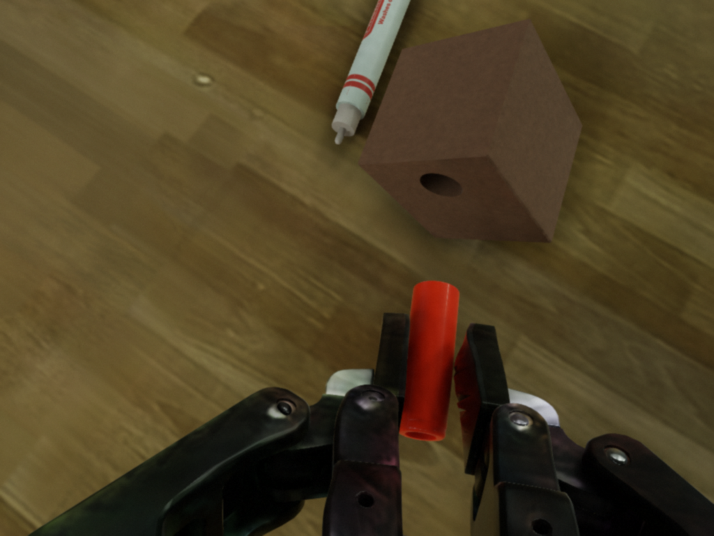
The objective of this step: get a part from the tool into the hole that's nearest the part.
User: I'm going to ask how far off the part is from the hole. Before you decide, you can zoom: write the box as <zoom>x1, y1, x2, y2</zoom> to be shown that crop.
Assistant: <zoom>190, 90, 620, 520</zoom>
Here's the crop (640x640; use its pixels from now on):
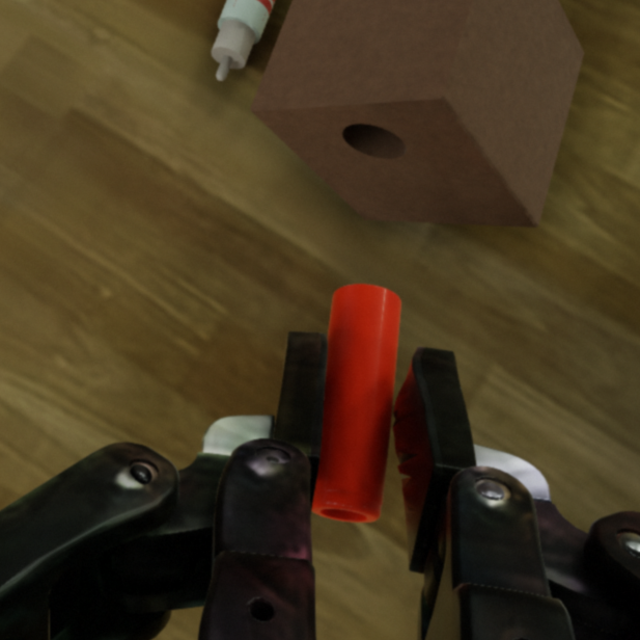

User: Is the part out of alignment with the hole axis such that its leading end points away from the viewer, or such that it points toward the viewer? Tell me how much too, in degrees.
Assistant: 10° away

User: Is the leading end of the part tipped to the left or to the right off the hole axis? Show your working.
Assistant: Leading end at (366, 299)
30 mm back along its center line: (352, 437)
If it were straight, that would be at (323, 435)
The difference has a component of 26.8 px to the right
At about 5.12 px/mm, that's 26.8 / 5.12 = 5.2 mm
Its tail end leans asin(5.2 / 30) = 10° that way, so its leading end points to the left
Final answer: Left

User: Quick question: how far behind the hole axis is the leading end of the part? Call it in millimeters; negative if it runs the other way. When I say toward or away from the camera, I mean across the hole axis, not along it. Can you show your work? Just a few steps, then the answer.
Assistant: Leading end at (366, 299), hole at (374, 141)
Gap along the axis ≈ 37.3 mm
Pushed straight in, it lands at (415, 146)
Its miss has a component of 7.8 px toward the viewer
Scale that way ≈ 2.03 px/mm
Offset = 7.8 / 2.03 = 3.8 mm
Final answer: -3.8

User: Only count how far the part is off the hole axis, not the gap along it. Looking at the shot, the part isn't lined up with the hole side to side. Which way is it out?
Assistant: Right

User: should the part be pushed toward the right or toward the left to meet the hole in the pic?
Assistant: toward the left
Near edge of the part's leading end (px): (371, 284)
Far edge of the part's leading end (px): (362, 313)
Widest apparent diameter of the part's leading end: 69 px
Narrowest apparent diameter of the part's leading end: 30 px
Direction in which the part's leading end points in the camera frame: [0.16, -0.88, 0.45]
